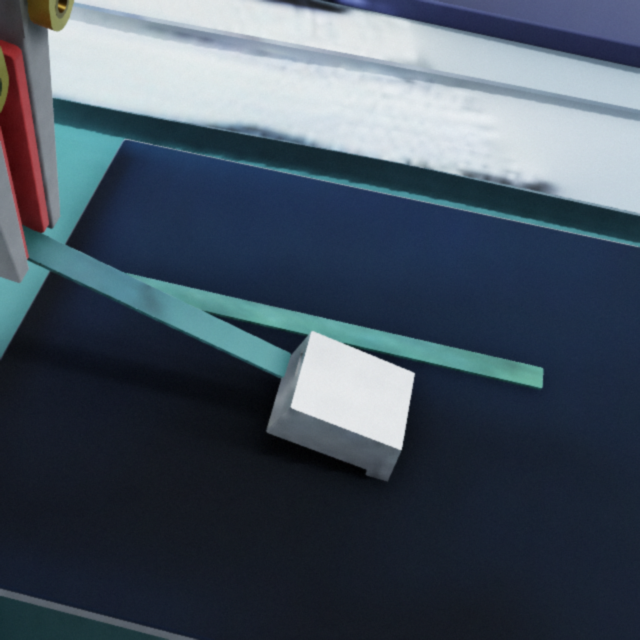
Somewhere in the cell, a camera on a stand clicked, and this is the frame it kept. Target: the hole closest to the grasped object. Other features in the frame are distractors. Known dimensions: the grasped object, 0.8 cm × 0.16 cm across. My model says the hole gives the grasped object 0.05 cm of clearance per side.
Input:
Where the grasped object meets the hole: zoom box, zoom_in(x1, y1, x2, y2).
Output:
zoom_in(200, 280, 340, 420)
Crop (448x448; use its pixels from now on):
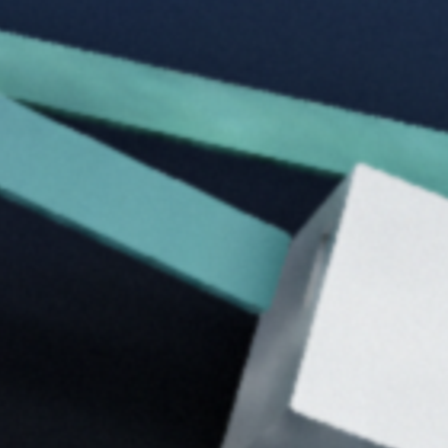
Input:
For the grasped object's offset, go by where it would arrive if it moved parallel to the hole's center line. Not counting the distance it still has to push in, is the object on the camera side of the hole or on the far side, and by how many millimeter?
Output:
On the far side, 4.4 mm.
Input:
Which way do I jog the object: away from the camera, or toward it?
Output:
toward
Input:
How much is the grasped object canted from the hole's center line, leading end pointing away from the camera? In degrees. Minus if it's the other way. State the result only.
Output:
+6
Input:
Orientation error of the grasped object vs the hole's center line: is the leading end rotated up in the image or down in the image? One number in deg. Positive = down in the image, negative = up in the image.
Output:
+4
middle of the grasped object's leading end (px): (277, 276)
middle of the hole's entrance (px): (316, 267)
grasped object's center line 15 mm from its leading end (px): (129, 206)
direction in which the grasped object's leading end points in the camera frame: [0.85, 0.43, 0.30]
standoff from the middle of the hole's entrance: 0.21 cm
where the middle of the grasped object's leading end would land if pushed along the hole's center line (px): (299, 285)
